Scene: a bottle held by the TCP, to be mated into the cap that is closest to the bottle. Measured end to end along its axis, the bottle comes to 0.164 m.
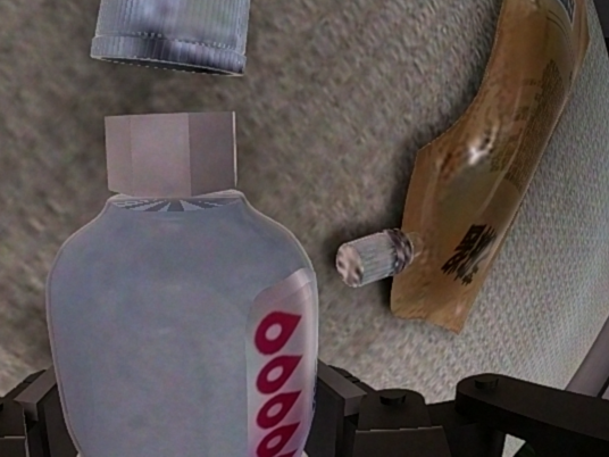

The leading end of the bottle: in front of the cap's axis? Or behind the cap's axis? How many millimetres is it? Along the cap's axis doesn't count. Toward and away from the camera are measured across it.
Hard to tell from this view: somewhere between 12.0 mm in front and 12.0 mm behind. I'd look again from closer, or from another side.
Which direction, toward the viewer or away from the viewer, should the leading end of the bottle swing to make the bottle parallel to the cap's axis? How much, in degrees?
5° toward
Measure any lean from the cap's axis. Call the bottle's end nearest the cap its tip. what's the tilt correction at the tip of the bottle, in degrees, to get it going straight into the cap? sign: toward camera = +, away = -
+5°
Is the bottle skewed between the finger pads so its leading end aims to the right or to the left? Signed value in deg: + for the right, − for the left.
-1
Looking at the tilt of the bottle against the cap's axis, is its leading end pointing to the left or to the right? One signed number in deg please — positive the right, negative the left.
-9
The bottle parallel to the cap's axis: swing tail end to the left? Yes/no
Yes
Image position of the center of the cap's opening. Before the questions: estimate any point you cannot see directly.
(167, 65)
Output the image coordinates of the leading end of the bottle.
(171, 113)
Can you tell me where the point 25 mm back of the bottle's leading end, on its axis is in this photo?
(176, 241)
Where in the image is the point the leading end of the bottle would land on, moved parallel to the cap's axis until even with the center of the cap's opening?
(178, 66)
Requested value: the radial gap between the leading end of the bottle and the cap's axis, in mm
4.6
